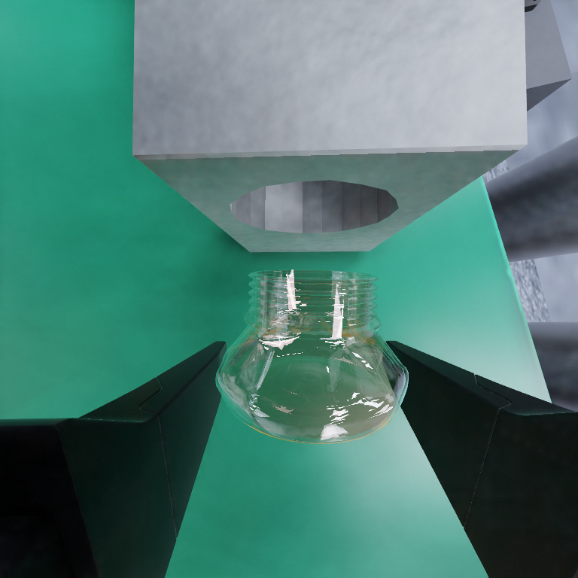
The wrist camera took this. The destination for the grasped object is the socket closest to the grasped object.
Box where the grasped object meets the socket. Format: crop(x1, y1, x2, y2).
crop(140, 150, 490, 500)
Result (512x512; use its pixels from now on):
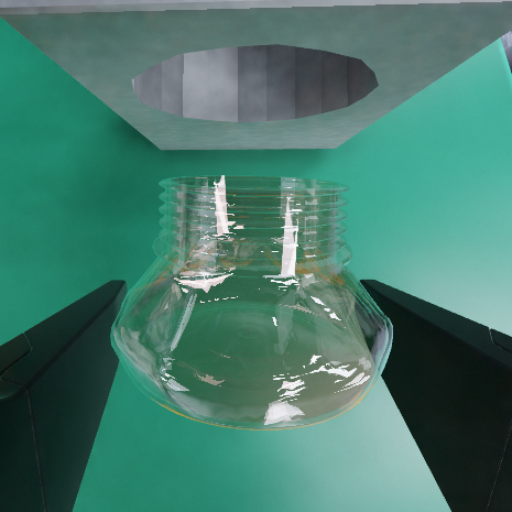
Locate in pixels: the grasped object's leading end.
(252, 180)
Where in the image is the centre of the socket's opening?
(251, 94)
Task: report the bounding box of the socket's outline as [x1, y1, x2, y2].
[132, 44, 376, 122]
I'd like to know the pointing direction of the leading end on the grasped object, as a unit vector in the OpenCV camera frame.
[0.02, -0.99, -0.13]
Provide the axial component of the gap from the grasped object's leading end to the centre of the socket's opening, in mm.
20.5
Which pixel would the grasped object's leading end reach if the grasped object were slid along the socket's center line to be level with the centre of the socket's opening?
(252, 94)
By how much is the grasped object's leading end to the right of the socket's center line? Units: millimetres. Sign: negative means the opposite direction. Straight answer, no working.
0.2
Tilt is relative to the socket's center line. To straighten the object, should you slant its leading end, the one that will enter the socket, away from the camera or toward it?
away
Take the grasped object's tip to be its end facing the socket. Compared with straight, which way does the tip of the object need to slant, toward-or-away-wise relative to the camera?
Away from the camera
